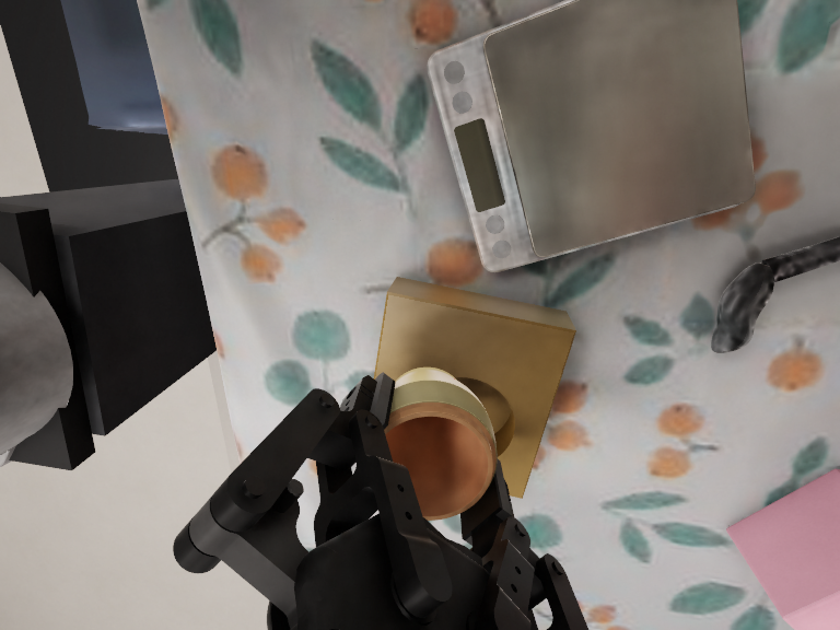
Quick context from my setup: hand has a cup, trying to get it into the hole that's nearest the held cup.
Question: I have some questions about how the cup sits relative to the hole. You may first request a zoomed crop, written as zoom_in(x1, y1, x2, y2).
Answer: zoom_in(320, 260, 590, 530)
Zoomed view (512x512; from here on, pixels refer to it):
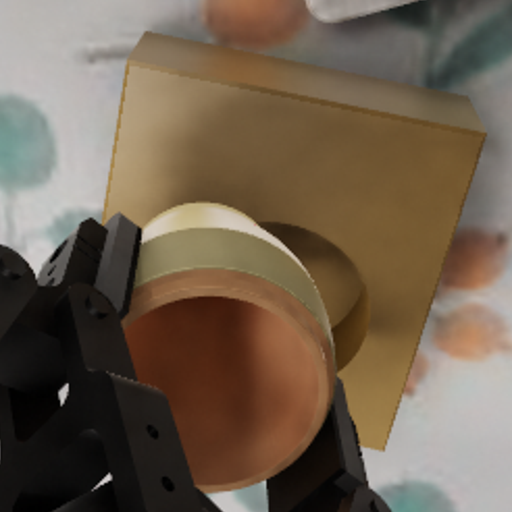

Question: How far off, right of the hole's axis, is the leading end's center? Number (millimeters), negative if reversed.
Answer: -19.9

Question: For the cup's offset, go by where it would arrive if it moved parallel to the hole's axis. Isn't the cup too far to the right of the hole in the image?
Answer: No

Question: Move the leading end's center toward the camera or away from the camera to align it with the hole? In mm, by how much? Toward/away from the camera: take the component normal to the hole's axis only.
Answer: away, 13.1 mm

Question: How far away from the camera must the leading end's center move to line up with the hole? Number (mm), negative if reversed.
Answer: 13.1

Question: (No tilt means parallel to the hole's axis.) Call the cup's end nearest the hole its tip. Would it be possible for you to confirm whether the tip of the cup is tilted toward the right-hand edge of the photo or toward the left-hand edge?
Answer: It is tilted toward the left-hand edge.

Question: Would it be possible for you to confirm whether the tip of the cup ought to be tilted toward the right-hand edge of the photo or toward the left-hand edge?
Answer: It ought to be tilted toward the right-hand edge.

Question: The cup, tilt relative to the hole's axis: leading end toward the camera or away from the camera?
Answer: away

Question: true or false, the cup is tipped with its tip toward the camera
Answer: false
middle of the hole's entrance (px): [269, 310]
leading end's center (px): [201, 269]
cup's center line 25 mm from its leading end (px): [204, 317]
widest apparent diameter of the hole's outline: 200 px
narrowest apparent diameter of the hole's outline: 169 px
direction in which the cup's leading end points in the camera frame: [-0.01, -0.30, 0.95]
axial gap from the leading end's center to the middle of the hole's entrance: 5.2 mm
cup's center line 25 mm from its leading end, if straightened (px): [190, 321]
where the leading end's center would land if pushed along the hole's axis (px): [203, 259]
